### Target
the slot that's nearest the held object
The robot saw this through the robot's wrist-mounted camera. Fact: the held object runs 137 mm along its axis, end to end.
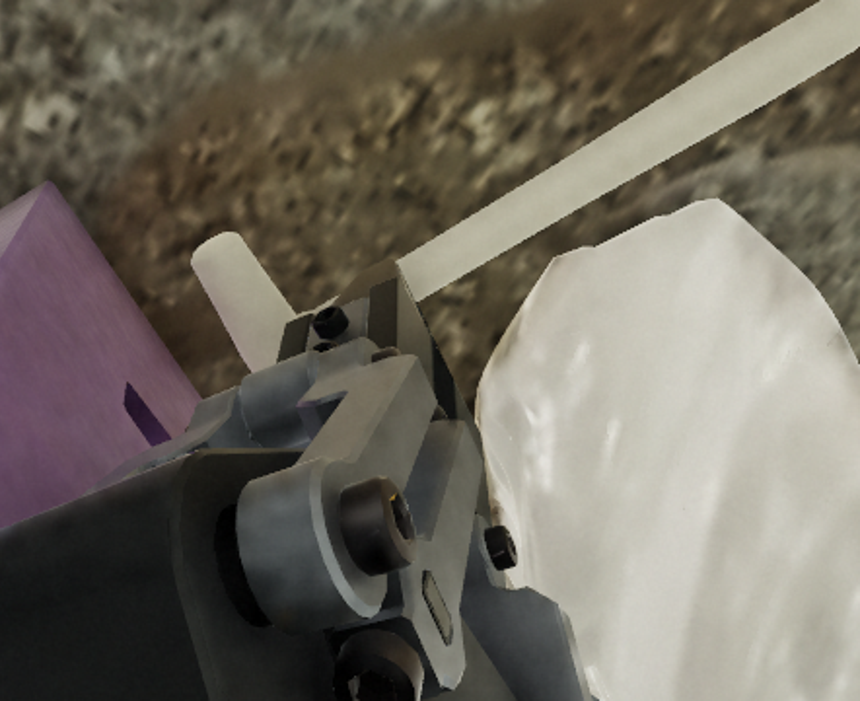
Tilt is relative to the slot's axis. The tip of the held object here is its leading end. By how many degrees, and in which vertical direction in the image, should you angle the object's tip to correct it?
3° up

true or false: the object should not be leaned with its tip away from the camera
false

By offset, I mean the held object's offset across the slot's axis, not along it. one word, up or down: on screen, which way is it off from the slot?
up
